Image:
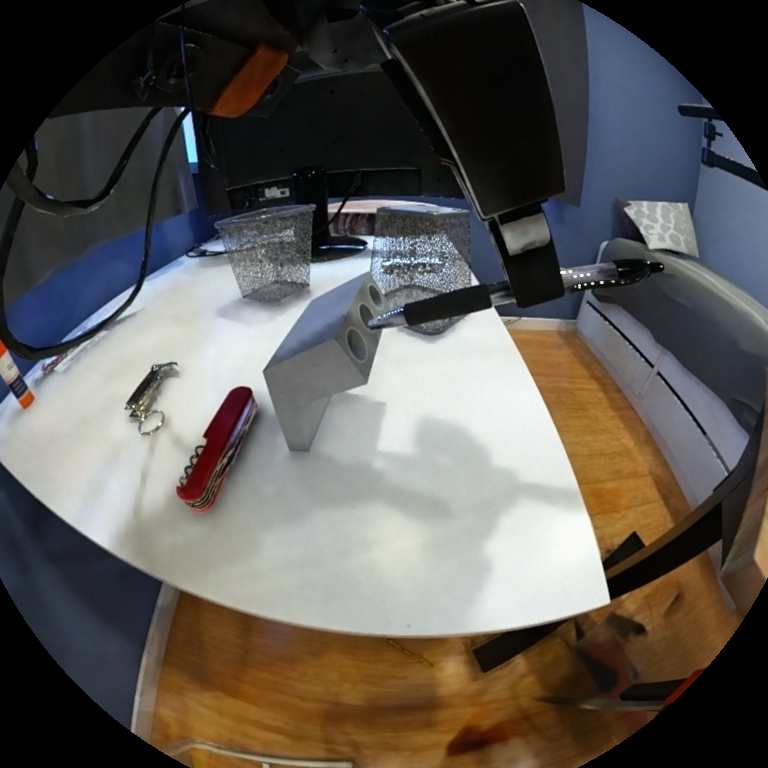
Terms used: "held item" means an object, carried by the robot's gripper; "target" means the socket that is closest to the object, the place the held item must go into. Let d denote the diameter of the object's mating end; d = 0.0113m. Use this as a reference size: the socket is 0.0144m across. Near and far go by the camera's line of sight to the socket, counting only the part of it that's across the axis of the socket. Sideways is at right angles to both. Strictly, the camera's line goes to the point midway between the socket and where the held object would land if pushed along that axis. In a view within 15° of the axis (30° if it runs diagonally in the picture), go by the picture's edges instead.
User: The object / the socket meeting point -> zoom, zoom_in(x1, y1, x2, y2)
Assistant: zoom_in(330, 270, 440, 380)
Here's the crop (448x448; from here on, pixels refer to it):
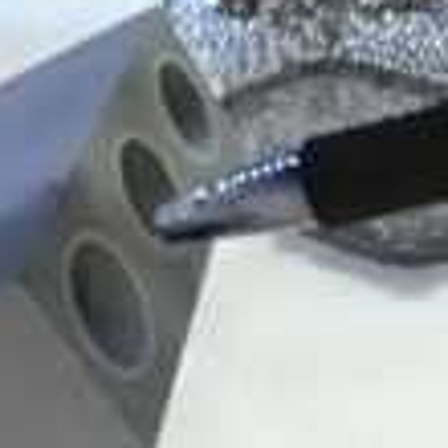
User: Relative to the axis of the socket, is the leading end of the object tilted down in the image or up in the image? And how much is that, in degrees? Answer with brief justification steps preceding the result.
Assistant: Leading end at (163, 226)
30 mm back along its center line: (407, 162)
If it were straight, that would be at (396, 134)
The difference has a component of 30.8 px down in the image
At about 9.09 px/mm, that's 30.8 / 9.09 = 3.4 mm
Its tail end leans asin(3.4 / 30) = 7° that way, so its leading end points up in the image
Answer: up, 7 degrees
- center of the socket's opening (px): (153, 193)
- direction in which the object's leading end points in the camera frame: [-0.91, 0.17, 0.38]
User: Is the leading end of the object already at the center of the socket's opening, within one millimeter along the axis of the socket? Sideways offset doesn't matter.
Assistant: yes
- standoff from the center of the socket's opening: 0.8 mm
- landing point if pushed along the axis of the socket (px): (157, 228)
